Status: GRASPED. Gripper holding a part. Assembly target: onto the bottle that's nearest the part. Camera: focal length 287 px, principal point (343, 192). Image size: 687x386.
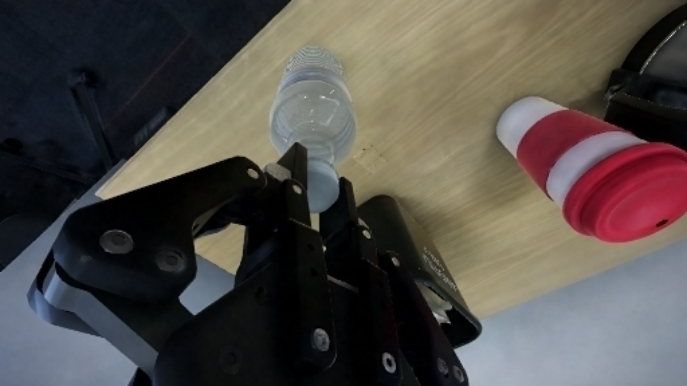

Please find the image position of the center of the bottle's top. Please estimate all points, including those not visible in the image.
(312, 156)
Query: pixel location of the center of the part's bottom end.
(312, 181)
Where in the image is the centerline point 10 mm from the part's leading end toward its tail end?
(313, 191)
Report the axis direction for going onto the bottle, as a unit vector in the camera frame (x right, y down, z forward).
[-0.07, -0.60, 0.80]
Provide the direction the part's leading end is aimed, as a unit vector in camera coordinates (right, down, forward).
[-0.13, -0.57, 0.81]
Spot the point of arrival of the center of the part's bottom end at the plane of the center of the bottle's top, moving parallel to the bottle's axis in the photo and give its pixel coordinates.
(312, 157)
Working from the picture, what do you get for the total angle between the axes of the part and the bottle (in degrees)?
4°
